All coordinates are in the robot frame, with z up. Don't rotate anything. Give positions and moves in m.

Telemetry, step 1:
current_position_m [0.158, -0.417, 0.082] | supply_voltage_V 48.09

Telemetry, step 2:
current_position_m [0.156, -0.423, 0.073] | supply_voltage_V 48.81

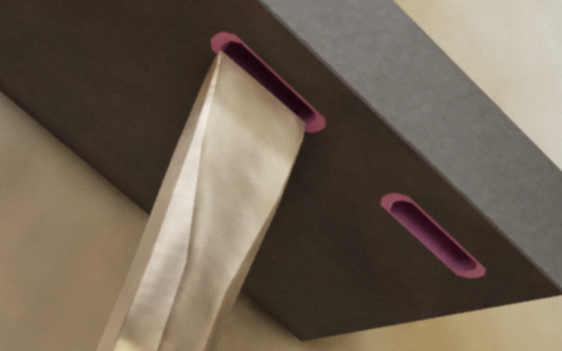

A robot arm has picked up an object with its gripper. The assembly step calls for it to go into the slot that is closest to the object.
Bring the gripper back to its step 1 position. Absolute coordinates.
[0.158, -0.417, 0.082]
